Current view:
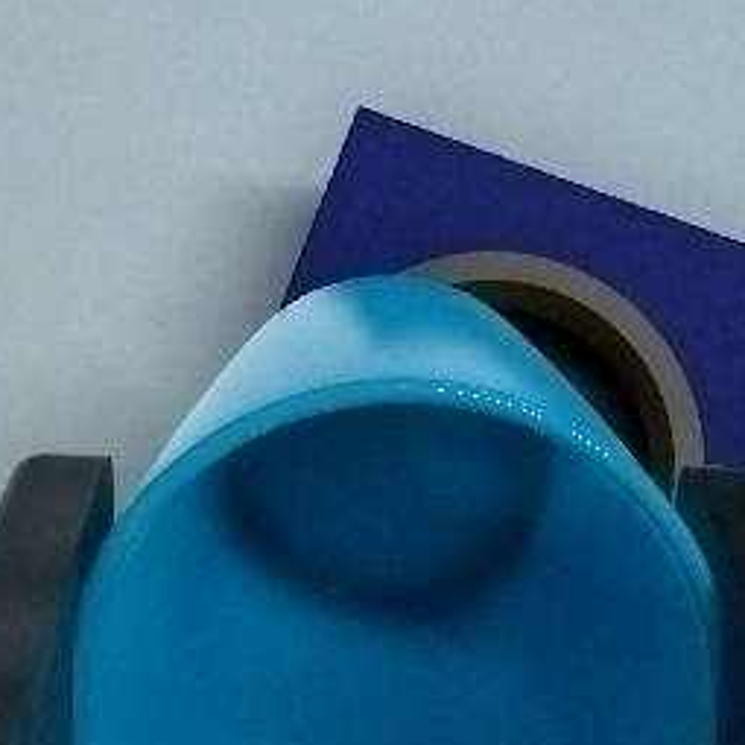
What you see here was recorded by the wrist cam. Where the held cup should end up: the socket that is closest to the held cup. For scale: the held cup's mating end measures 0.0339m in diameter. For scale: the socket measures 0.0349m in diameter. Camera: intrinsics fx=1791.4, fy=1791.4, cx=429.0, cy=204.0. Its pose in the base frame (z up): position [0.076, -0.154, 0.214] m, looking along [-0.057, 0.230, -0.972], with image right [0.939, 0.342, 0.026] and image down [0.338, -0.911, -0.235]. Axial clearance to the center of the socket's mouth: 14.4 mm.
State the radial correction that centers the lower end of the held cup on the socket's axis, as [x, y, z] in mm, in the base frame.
[9.7, 3.8, 0.0]

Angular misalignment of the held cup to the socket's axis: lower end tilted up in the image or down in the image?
up

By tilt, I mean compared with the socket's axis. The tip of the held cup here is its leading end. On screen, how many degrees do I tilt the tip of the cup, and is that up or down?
23°, down

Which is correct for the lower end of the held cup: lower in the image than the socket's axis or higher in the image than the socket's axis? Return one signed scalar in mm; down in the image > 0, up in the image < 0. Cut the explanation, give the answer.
0.2

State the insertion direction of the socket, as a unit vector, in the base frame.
[0.00, 0.00, -1.00]

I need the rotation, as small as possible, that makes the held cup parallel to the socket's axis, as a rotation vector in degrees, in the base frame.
[-21, -9, 0]

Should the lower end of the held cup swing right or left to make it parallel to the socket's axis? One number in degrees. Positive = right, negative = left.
1

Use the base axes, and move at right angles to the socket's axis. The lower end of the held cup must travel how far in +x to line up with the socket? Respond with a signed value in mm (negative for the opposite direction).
9.7

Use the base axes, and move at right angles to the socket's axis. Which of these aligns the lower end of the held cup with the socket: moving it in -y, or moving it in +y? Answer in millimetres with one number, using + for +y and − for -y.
3.8

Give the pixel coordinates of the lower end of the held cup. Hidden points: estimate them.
[387, 443]

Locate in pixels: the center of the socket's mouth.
[494, 457]

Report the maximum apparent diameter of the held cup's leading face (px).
349

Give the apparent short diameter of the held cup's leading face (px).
334

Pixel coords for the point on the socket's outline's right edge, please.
[674, 457]

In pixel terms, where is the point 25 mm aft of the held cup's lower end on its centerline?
[391, 542]

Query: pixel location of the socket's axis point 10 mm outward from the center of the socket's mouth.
[501, 446]

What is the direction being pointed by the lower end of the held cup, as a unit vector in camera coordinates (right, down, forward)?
[-0.04, -0.16, 0.99]

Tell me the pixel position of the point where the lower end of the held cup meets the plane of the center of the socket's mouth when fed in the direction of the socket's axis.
[386, 459]
